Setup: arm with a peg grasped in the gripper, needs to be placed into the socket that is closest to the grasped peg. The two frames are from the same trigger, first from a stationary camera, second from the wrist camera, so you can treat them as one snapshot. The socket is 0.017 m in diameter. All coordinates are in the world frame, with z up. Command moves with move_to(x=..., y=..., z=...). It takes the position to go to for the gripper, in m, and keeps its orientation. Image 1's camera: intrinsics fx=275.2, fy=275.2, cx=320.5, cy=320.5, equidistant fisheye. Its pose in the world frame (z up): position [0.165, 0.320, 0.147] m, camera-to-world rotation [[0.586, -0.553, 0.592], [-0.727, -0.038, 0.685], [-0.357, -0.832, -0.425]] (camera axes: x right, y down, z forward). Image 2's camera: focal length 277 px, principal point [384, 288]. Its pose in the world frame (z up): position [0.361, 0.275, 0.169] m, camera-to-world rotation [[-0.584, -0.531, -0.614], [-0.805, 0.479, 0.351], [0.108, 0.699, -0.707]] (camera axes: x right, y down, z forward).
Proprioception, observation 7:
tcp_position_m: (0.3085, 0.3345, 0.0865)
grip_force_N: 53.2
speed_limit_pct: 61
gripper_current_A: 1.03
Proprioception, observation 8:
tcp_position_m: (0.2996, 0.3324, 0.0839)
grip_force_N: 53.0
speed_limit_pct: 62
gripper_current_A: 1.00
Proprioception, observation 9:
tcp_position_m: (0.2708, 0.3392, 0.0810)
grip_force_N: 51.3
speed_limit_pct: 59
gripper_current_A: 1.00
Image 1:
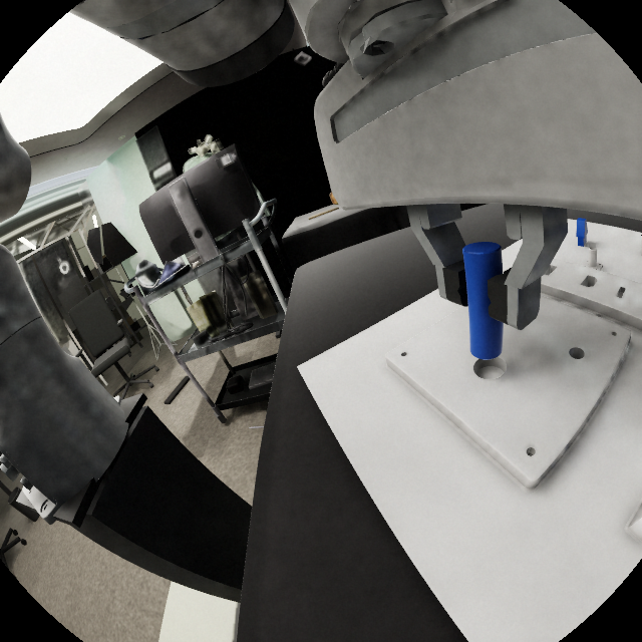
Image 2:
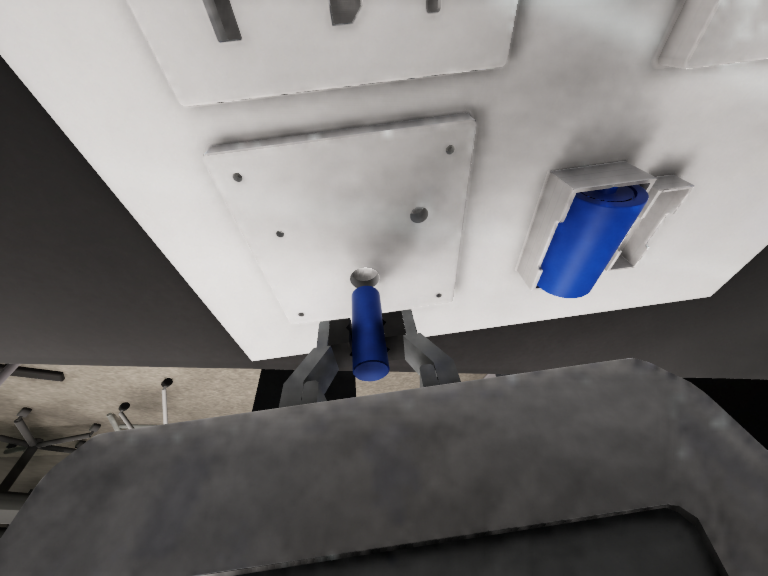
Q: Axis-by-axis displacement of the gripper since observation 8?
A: (-0.0288, 0.0068, -0.0029)
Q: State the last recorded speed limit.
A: 59%
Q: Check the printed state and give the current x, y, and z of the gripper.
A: (0.2708, 0.3392, 0.0810)
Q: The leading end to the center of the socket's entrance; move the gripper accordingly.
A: move_to(x=0.2723, y=0.3376, z=0.0690)
